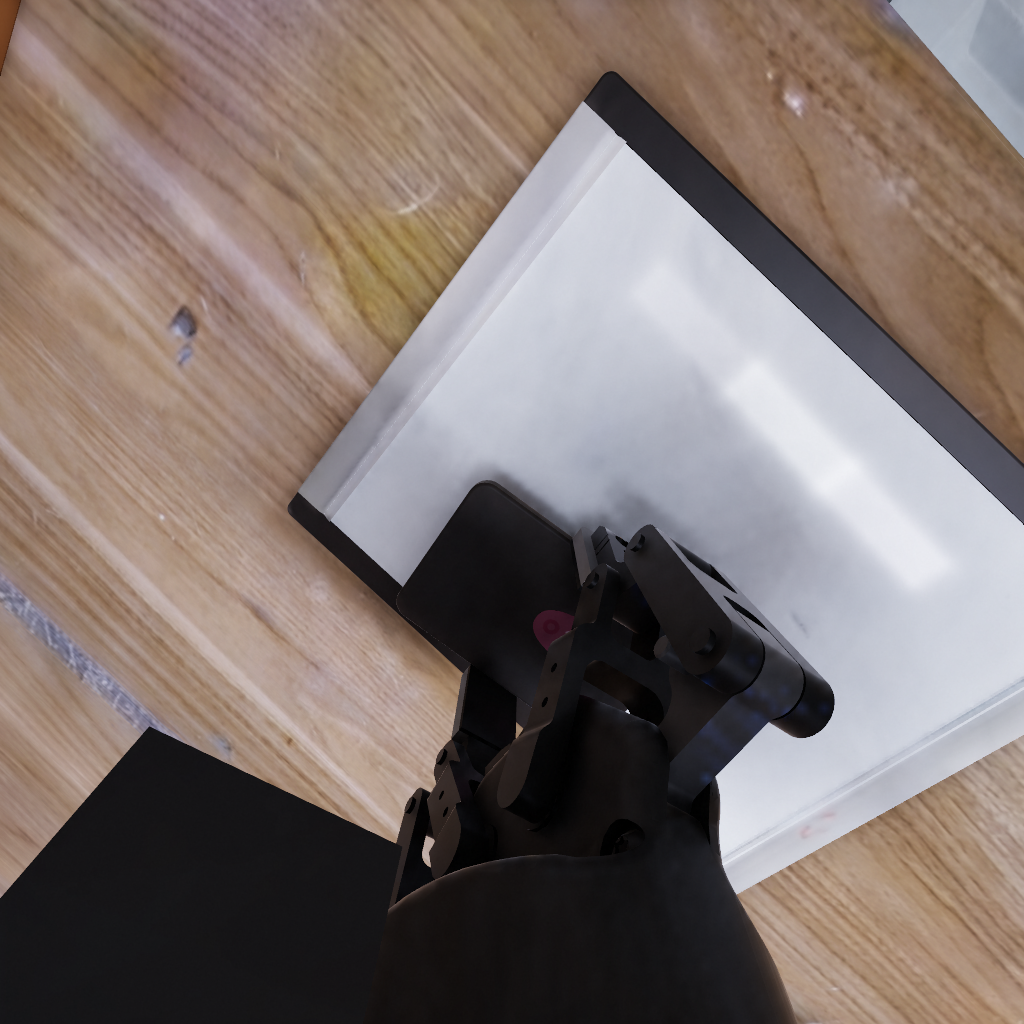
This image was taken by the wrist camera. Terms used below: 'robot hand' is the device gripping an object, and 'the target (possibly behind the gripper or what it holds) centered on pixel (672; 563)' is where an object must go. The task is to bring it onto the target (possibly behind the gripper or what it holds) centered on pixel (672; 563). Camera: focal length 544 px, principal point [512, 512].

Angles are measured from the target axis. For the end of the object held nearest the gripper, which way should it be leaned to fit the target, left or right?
left

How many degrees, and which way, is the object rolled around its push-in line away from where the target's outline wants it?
7° counterclockwise.

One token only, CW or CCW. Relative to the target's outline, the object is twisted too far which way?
CCW

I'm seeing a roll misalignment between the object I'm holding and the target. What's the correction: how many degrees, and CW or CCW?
7° CW

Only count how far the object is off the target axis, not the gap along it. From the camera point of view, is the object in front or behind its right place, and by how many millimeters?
Behind, 17.9 mm

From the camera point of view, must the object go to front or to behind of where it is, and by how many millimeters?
To front, 17.9 mm

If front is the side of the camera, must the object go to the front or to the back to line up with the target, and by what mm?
To the front, 17.9 mm.

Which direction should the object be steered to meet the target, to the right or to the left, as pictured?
It should be steered to the right.

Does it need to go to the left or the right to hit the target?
right

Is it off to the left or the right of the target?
left
